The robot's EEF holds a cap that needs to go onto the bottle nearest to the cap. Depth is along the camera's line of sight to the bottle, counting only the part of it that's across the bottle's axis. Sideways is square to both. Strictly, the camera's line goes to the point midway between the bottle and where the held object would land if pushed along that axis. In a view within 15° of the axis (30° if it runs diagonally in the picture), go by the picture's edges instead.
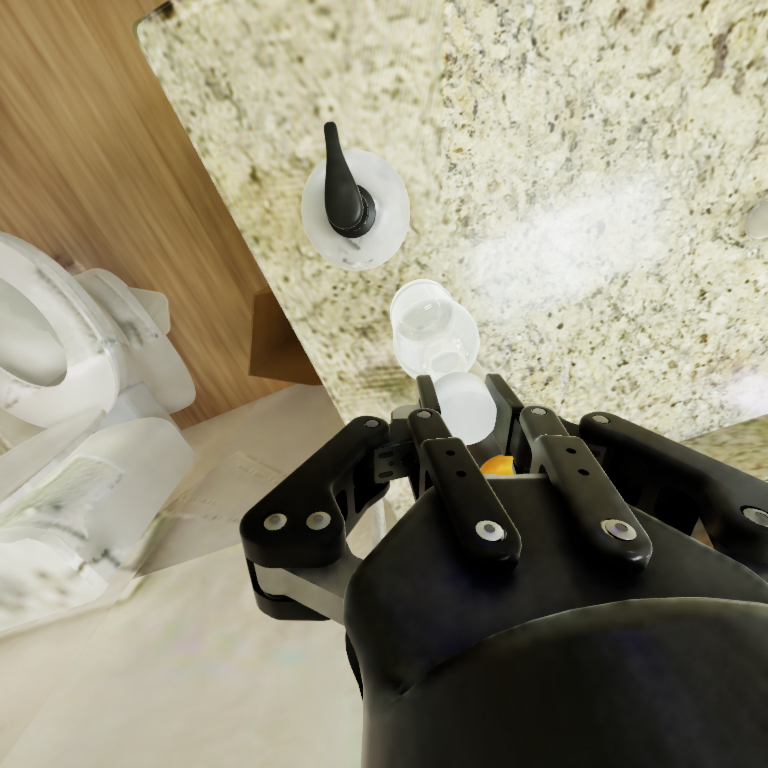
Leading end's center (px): (457, 398)
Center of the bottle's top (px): (447, 367)
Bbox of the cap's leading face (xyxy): [426, 371, 487, 424]
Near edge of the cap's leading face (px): (445, 374)
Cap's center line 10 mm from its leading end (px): (461, 409)
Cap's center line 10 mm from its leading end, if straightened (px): (461, 408)
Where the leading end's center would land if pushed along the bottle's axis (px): (443, 367)

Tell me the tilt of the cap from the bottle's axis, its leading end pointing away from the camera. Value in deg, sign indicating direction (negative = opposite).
-2.8

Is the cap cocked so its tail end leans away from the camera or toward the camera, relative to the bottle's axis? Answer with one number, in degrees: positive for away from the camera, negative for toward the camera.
2.8

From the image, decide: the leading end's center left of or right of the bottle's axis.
Left

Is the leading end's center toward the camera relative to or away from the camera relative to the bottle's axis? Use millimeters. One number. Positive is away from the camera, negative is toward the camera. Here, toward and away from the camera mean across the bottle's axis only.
-1.4

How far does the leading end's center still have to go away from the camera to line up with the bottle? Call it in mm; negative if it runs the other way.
1.4
